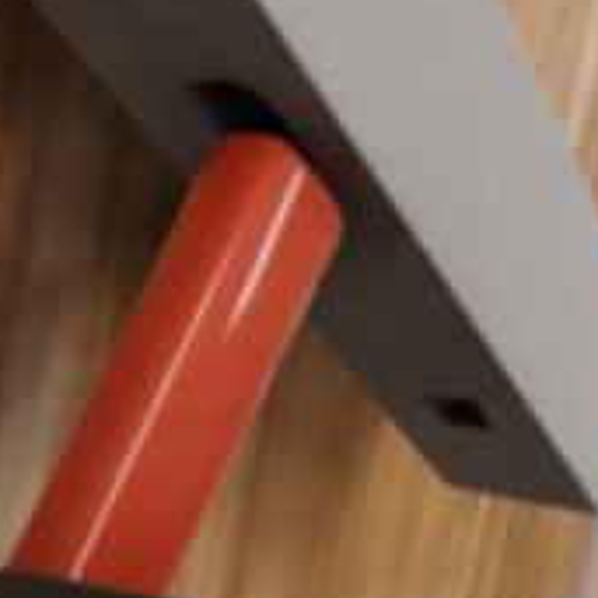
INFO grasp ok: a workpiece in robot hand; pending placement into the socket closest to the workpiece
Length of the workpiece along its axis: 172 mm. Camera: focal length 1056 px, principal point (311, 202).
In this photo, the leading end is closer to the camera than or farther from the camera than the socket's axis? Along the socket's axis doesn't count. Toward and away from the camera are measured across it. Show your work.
Leading end at (288, 170), socket at (249, 139)
Gap along the axis ≈ 0.5 mm
Pushed straight in, it lands at (289, 168)
Its miss has a component of 7.9 px farther from the camera
Scale that way ≈ 3.94 px/mm
Offset = 7.9 / 3.94 = 2.0 mm
=> Farther
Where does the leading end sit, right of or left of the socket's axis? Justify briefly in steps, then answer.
Leading end at (288, 170), socket at (249, 139)
Gap along the axis ≈ 0.5 mm
Pushed straight in, it lands at (289, 168)
Its miss has a component of 48.7 px right
Scale that way ≈ 7.73 px/mm
Offset = 48.7 / 7.73 = 6.3 mm
=> Right
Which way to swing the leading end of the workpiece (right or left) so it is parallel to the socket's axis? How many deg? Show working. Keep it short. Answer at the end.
Leading end at (288, 170)
50 mm back along its center line: (108, 531)
If it were straight, that would be at (110, 532)
The difference has a component of 2.4 px left
At about 9.34 px/mm, that's 2.4 / 9.34 = 0.3 mm
Its tail end leans asin(0.3 / 50) = 0° that way
=> 0°
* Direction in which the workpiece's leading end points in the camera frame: [0.37, -0.79, 0.49]
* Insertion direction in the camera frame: [0.37, -0.79, 0.49]
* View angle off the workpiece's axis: 60°
